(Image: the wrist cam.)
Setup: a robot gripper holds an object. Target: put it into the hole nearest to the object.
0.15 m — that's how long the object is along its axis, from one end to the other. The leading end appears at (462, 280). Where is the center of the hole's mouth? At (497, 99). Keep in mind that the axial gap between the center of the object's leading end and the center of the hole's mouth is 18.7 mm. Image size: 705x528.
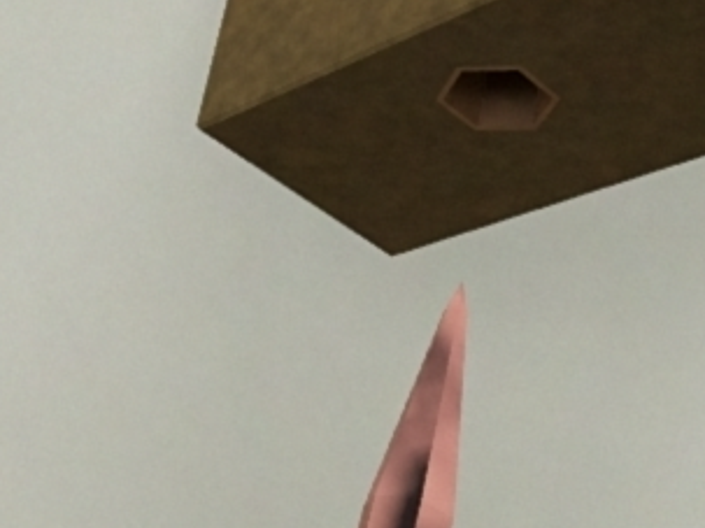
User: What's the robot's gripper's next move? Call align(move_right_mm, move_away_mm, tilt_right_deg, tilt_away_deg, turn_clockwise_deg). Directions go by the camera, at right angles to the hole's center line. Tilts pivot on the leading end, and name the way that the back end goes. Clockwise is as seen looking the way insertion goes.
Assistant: align(0.3, 2.1, 3, -1, 0)
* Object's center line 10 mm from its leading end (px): (436, 393)
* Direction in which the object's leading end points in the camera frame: [0.23, -0.91, 0.35]
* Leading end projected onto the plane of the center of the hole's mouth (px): (496, 84)
